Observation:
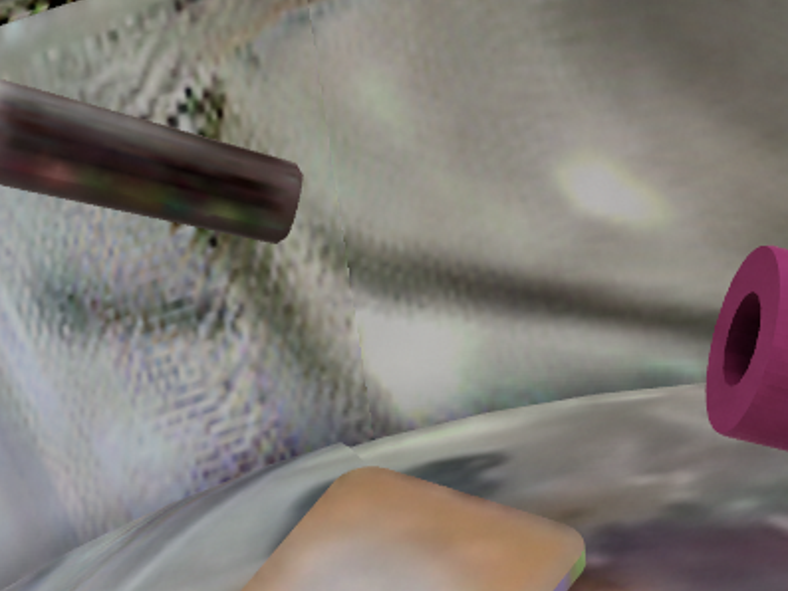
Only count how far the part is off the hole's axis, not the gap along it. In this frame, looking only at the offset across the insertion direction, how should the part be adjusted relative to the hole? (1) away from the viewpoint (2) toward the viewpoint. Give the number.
2
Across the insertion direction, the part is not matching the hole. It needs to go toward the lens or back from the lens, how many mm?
Toward the lens, 1.8 mm.
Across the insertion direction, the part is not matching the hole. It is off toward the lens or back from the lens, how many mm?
Back from the lens, 1.8 mm.
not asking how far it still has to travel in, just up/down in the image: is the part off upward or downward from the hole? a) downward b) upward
b
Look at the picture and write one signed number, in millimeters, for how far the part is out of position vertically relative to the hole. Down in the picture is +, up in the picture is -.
-2.1 mm
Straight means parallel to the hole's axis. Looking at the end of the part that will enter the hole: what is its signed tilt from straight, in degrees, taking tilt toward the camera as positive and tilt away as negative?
3.1°
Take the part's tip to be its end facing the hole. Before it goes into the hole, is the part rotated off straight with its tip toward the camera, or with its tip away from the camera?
It's rotated with its tip toward the camera.
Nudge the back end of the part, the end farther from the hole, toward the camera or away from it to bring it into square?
Toward the camera
